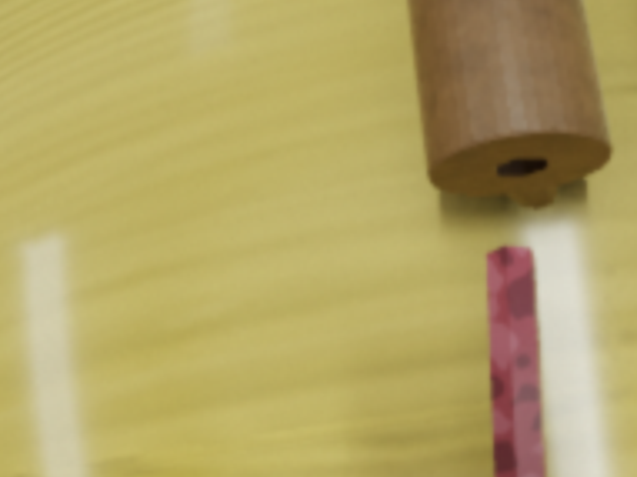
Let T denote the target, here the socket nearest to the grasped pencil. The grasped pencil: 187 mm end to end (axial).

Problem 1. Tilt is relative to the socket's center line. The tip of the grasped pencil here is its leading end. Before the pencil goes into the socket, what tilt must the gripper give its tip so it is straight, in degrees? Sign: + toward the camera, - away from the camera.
+14°
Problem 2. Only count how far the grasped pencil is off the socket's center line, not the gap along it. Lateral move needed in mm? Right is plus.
3.4 mm
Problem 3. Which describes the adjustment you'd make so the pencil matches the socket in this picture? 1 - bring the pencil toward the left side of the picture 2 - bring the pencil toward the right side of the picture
2
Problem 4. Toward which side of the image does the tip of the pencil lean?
Right
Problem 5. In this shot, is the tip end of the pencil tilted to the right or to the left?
It's tilted to the right.
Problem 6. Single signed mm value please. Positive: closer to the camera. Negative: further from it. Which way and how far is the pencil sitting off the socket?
16.6
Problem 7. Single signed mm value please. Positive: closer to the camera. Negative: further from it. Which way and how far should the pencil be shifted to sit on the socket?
-16.6
